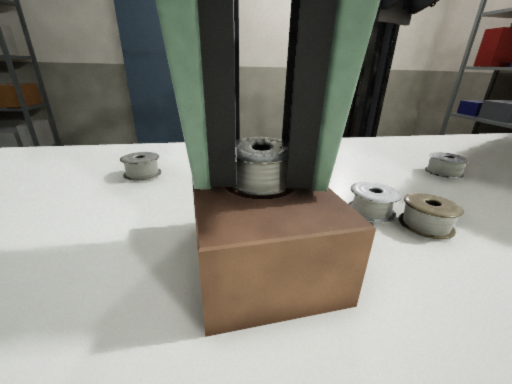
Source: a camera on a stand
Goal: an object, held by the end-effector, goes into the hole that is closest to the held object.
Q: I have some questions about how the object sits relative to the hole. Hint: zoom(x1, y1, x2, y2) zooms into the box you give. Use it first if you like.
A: zoom(150, 120, 310, 280)
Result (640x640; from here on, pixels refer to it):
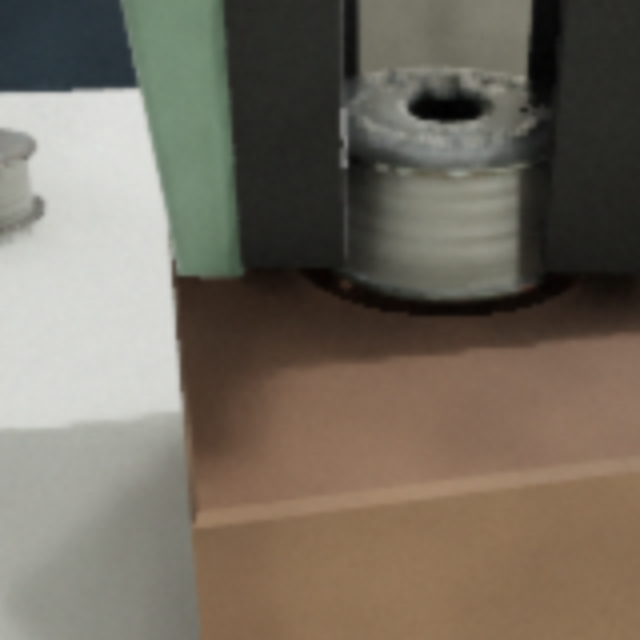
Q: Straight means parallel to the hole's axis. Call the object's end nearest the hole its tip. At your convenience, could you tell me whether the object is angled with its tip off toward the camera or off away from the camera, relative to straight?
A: Away
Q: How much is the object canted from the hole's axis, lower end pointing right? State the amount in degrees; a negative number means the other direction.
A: 0
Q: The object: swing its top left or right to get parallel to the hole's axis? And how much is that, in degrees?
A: 0°
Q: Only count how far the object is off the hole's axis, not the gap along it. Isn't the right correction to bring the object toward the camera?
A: No
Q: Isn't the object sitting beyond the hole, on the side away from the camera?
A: No
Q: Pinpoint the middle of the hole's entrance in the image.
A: [440, 250]
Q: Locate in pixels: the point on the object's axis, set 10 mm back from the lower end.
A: [444, 127]
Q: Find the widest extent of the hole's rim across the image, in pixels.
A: 294
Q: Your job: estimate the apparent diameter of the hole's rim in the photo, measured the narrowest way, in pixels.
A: 117
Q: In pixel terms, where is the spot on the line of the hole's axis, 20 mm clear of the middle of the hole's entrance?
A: [447, 10]
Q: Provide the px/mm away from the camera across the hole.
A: 4.7
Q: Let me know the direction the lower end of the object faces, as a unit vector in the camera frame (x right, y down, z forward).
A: [-0.02, 0.87, 0.50]
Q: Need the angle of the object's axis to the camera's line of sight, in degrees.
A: 63
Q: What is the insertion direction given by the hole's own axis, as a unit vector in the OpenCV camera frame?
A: [-0.02, 0.90, 0.43]
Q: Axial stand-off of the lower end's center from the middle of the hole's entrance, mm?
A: 1.4 mm
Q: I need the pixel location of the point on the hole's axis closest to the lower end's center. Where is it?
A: [440, 234]
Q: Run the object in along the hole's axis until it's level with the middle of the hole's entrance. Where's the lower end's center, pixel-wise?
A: [440, 257]
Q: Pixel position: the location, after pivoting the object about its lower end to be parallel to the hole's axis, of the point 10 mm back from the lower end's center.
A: [444, 124]
